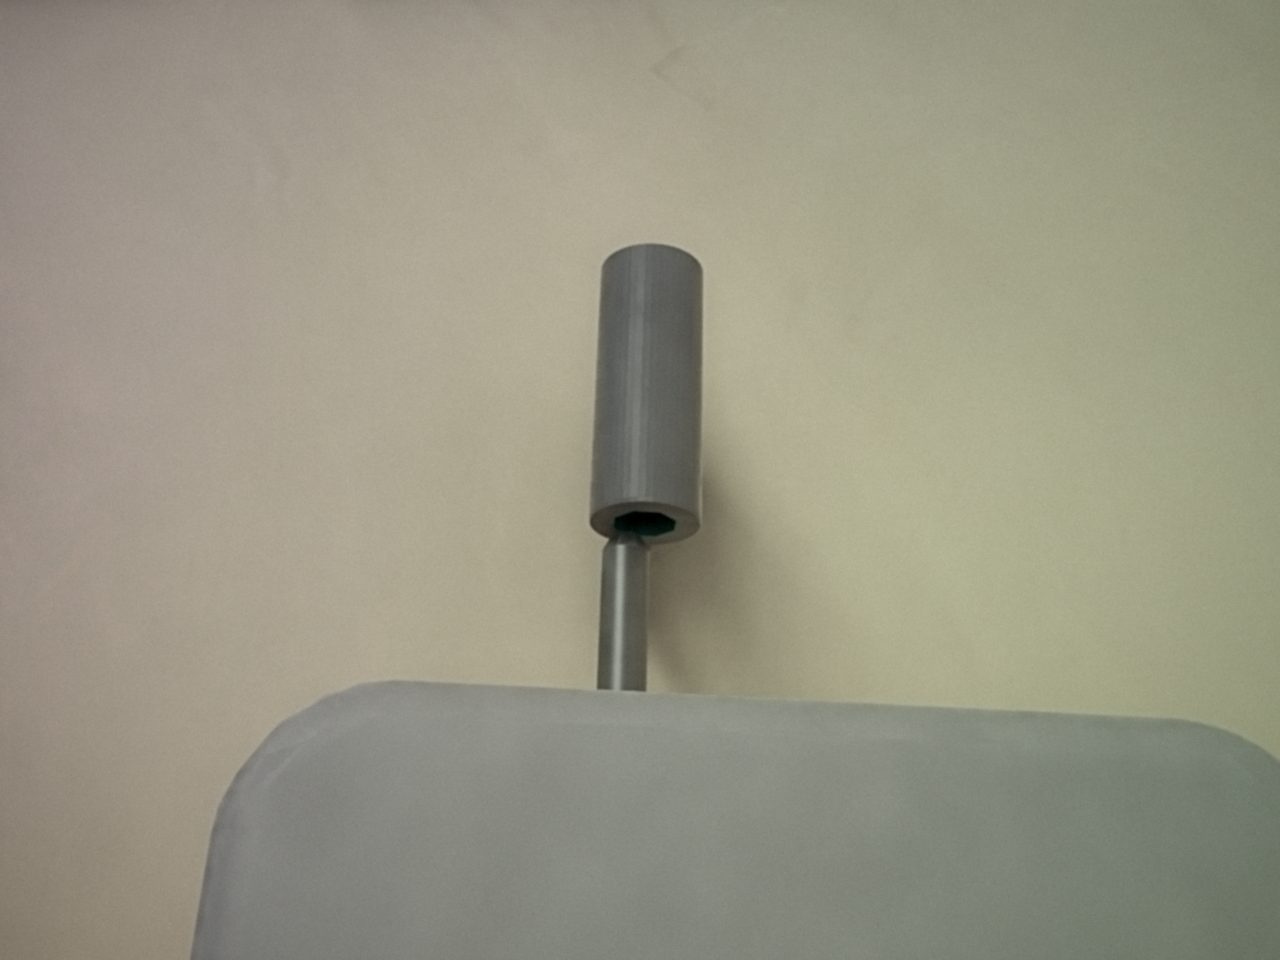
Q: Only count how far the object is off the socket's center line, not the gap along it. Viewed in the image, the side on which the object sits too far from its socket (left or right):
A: Left
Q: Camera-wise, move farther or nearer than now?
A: Nearer
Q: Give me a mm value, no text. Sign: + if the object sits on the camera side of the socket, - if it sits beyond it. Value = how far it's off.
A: -3.7
